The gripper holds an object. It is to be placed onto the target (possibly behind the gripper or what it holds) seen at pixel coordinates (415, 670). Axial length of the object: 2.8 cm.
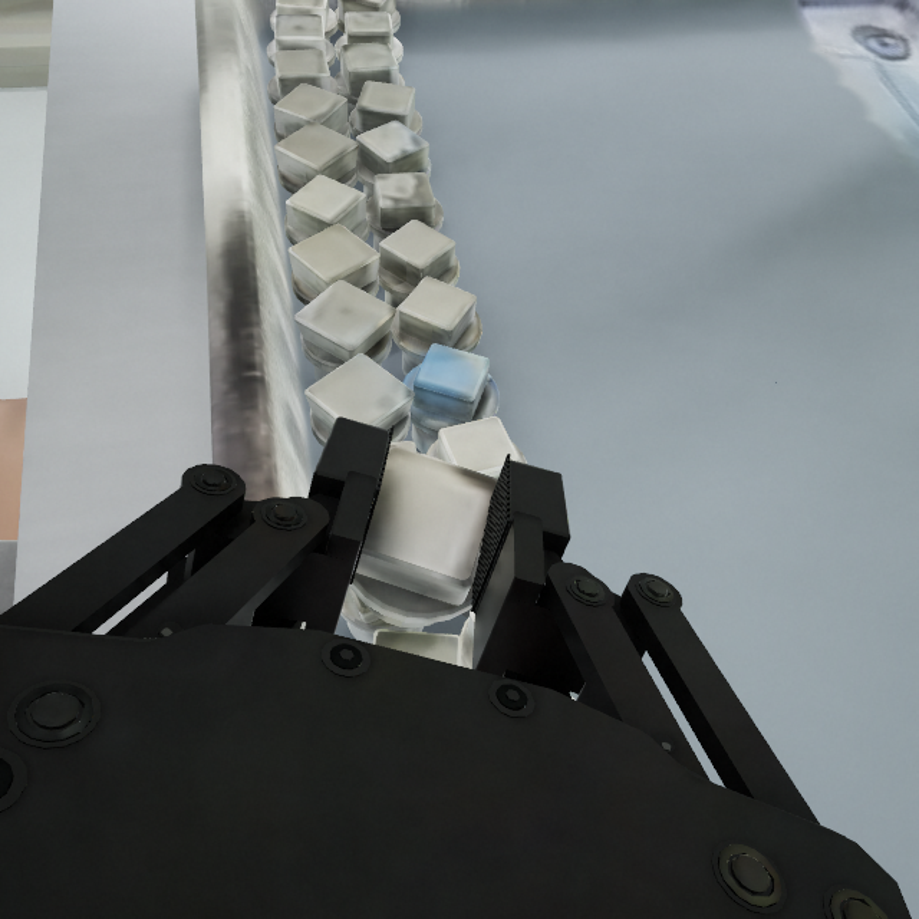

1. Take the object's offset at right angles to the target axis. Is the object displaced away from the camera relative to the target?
Yes
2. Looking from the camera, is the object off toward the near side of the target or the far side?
Far side
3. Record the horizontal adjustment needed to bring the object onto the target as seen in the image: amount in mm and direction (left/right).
2.7 mm right
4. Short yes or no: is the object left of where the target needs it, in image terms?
Yes
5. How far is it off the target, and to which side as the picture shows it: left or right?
2.7 mm to the left
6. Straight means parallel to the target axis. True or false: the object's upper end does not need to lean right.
true
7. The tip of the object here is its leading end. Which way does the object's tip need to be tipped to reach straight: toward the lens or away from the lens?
Toward the lens, by 9.3°.
